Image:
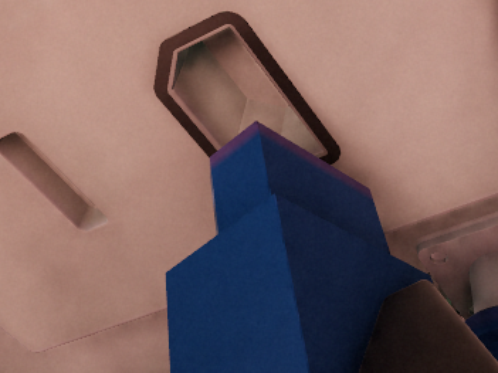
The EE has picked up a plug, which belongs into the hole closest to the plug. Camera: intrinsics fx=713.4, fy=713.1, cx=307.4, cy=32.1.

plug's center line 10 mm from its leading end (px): (306, 272)
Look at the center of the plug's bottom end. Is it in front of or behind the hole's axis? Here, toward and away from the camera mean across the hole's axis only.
in front
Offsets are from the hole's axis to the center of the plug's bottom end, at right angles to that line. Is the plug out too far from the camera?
No
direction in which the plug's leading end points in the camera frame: [-0.19, -0.63, 0.75]
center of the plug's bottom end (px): (286, 179)
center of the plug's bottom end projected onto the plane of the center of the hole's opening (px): (296, 112)
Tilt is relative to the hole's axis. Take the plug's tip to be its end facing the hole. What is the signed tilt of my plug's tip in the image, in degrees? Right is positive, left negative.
-17°
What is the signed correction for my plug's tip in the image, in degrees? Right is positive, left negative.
17°
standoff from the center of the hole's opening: 10.2 mm
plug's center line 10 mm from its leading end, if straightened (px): (273, 264)
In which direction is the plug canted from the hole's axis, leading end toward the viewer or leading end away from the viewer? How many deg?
toward, 5°
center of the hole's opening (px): (239, 110)
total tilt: 18°
